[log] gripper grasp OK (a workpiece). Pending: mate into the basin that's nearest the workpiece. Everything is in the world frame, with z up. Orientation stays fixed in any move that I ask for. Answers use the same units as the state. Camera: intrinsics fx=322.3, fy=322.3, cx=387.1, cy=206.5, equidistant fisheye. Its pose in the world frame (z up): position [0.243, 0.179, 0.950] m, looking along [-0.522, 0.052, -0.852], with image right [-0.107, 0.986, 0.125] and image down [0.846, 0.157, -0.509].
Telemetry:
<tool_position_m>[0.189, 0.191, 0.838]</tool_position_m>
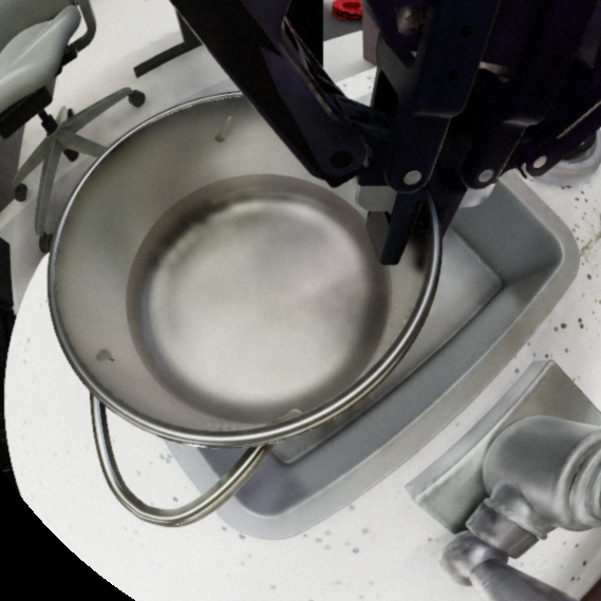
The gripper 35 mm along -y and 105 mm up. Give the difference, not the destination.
[0.000, -0.035, 0.105]
